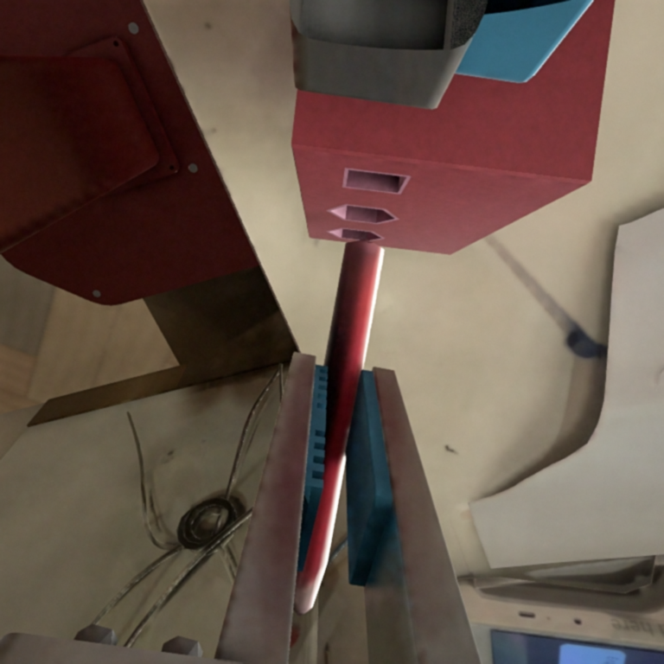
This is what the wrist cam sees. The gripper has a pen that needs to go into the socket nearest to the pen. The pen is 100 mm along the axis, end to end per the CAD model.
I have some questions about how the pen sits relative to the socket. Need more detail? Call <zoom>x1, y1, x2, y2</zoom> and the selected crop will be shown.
<zoom>250, 150, 490, 390</zoom>
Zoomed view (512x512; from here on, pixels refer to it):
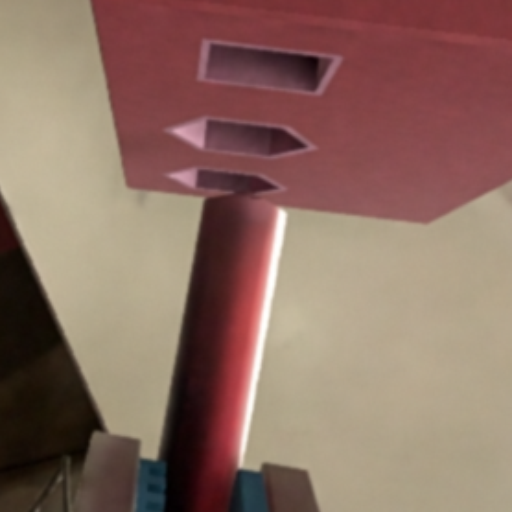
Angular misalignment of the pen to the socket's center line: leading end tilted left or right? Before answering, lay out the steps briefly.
Leading end at (247, 190)
30 mm back along its center line: (205, 428)
If it were straight, that would be at (219, 430)
The difference has a component of 13.9 px left
At about 8.08 px/mm, that's 13.9 / 8.08 = 1.7 mm
Its tail end leans asin(1.7 / 30) = 3° that way, so its leading end points right
Answer: right
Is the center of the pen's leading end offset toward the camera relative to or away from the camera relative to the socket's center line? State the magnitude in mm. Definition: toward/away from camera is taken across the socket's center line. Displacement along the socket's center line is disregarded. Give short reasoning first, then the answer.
Leading end at (247, 190), socket at (240, 139)
Gap along the axis ≈ 4.8 mm
Pushed straight in, it lands at (252, 151)
Its miss has a component of 11.3 px away from the camera
Scale that way ≈ 1.89 px/mm
Offset = 11.3 / 1.89 = 6.0 mm
Answer: away, 6.0 mm
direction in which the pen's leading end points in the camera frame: [0.18, -0.98, 0.02]
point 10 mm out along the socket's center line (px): (230, 223)
